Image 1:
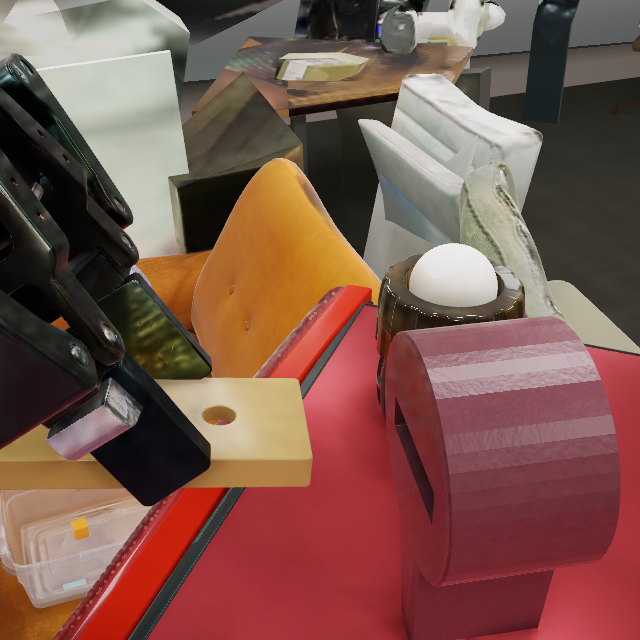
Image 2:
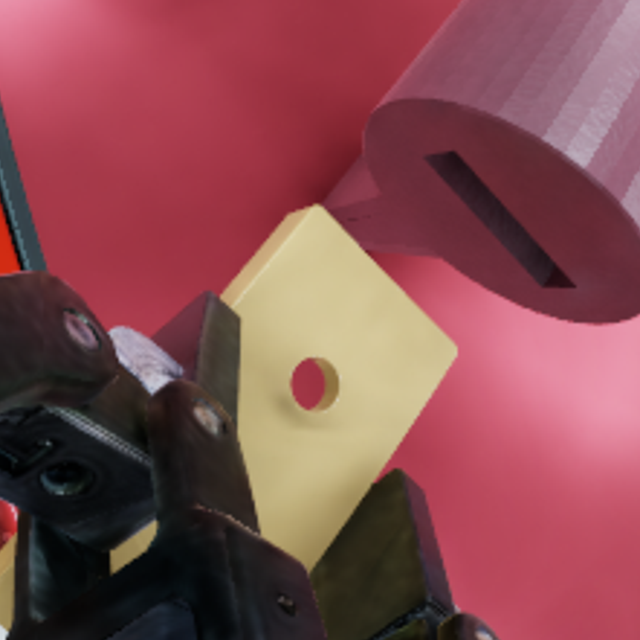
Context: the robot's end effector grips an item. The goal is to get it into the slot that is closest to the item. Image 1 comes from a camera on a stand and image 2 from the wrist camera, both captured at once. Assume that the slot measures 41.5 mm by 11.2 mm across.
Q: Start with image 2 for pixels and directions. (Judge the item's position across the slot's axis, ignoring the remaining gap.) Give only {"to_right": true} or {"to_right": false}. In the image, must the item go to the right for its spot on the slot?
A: {"to_right": true}
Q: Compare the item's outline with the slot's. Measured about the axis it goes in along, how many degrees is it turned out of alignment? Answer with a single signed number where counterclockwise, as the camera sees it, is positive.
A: +3 degrees
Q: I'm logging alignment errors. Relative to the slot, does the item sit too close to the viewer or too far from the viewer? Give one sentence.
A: It sits too close to the viewer.
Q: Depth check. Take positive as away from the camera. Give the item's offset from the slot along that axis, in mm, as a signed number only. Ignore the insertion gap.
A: -8.5
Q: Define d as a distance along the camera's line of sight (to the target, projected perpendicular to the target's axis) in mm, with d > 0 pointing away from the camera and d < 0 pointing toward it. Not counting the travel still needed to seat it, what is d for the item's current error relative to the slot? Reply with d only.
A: -8.5
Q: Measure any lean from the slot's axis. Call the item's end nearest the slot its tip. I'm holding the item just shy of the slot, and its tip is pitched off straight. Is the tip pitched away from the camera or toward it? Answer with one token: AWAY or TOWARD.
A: AWAY
